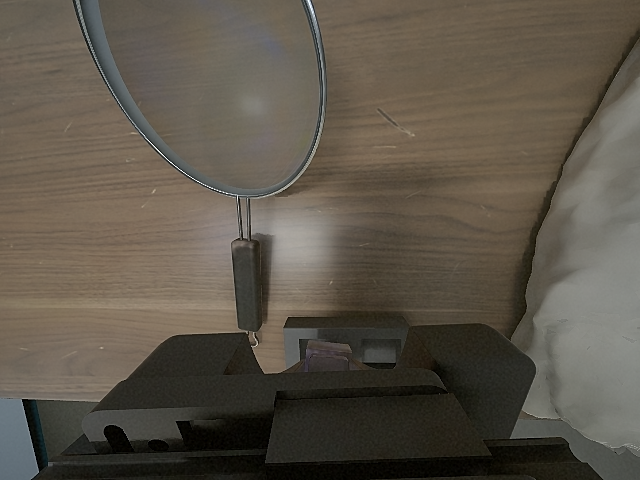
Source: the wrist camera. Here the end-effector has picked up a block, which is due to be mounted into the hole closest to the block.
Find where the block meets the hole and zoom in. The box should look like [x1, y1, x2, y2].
[270, 270, 390, 390]
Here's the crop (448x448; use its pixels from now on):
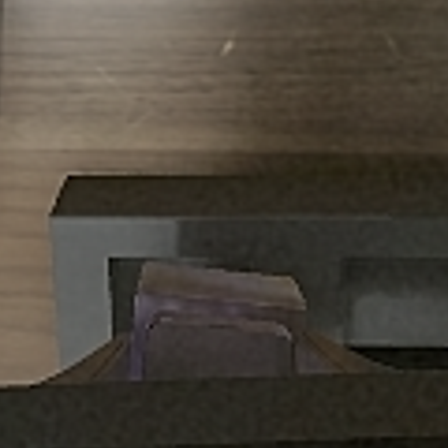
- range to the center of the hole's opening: 19.7 cm
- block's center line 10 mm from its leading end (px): (213, 374)
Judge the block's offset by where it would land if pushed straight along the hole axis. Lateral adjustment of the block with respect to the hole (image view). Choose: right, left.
Left
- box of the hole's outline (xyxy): [107, 256, 255, 389]
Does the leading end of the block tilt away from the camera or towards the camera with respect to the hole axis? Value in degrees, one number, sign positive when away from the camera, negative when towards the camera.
19.6
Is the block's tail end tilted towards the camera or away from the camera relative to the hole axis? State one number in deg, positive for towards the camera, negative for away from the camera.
19.6
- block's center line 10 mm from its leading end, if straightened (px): (211, 392)
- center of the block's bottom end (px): (212, 353)
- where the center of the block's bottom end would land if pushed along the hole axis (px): (214, 289)
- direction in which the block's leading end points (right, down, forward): [0.01, 0.22, 0.98]
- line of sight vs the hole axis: 38.2°
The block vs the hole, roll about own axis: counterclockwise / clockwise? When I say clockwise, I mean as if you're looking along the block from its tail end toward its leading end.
clockwise
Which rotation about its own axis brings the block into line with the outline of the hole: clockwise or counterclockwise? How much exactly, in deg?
counterclockwise, 7.0°
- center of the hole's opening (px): (181, 323)
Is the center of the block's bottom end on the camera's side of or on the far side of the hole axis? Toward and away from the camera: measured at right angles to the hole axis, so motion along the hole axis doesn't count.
camera's side
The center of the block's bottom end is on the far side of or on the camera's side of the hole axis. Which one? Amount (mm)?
camera's side, 9 mm
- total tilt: 19.6°
